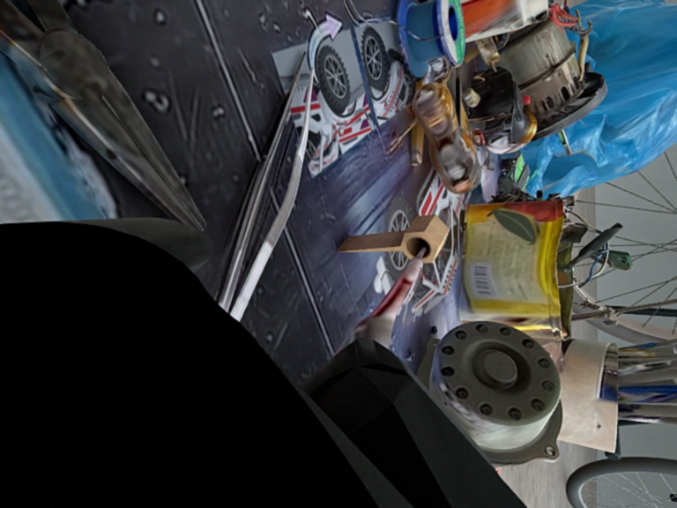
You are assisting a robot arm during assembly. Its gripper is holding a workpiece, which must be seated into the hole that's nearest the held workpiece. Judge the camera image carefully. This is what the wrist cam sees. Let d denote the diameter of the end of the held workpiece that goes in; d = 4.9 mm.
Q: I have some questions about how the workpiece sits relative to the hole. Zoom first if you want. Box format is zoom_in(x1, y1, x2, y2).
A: zoom_in(360, 210, 460, 310)
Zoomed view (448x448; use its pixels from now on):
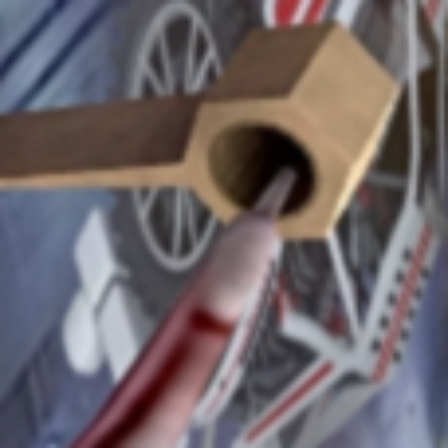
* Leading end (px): (288,172)
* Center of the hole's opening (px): (263,171)
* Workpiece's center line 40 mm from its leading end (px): (144,419)
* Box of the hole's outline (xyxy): [213, 125, 314, 216]
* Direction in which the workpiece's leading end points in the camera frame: [0.45, -0.52, 0.73]
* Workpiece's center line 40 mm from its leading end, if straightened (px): (137,417)
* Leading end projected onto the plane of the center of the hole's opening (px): (290,169)
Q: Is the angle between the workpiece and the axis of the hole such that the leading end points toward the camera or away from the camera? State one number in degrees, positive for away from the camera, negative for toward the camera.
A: 0
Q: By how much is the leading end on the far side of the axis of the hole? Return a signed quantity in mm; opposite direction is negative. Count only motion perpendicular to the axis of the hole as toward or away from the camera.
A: -2.0
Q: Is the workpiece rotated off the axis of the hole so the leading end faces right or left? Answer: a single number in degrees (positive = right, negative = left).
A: -1
